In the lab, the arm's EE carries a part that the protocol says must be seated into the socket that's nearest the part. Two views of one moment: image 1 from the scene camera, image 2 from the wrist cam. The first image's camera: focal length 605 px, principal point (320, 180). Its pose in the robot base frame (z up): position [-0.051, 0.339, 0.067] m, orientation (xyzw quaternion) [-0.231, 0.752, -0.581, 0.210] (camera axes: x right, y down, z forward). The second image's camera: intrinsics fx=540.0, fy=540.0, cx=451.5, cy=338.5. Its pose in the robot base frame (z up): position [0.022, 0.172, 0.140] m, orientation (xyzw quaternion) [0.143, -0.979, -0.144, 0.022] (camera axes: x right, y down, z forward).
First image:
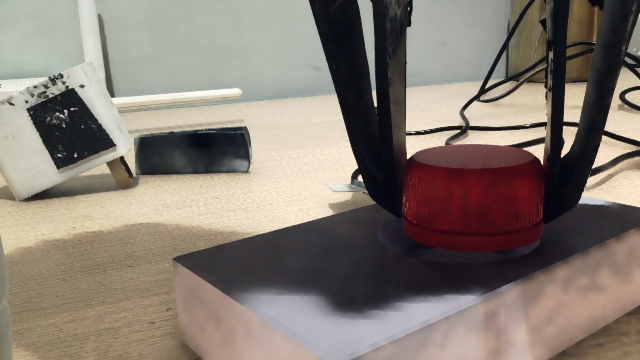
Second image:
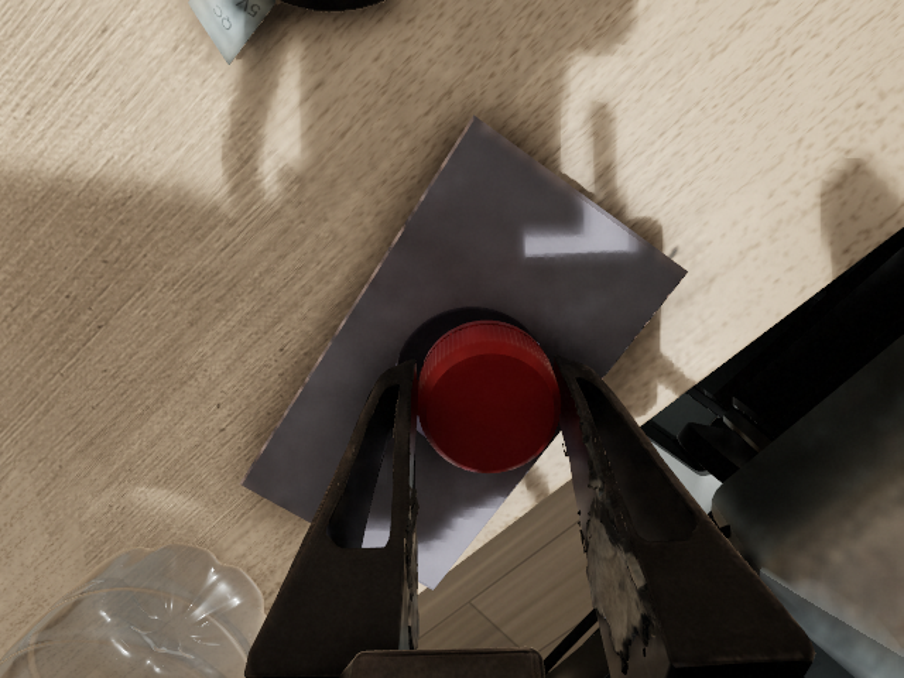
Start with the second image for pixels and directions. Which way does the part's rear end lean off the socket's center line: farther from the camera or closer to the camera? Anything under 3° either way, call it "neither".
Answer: neither
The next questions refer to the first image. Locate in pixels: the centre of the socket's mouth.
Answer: (456, 233)
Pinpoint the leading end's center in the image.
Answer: (471, 228)
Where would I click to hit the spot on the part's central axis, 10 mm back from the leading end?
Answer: (471, 185)
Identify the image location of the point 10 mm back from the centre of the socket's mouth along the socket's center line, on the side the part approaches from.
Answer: (456, 191)
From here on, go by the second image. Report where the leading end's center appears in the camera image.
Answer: (485, 383)
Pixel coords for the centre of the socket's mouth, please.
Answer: (471, 381)
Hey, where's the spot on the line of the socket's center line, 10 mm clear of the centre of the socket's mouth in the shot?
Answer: (472, 398)
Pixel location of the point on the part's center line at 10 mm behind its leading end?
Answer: (488, 400)
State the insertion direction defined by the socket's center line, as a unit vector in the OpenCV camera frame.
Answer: [0.00, -0.29, 0.96]
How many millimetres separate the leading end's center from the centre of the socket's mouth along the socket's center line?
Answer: 1.5 mm
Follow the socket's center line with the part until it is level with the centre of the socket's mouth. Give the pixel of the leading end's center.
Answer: (485, 380)
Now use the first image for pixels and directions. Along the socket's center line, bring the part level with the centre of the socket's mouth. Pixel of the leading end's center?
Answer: (471, 234)
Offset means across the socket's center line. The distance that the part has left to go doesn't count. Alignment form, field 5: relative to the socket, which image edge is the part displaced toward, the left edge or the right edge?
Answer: Right edge
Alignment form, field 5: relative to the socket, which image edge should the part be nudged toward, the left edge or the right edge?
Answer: Left edge
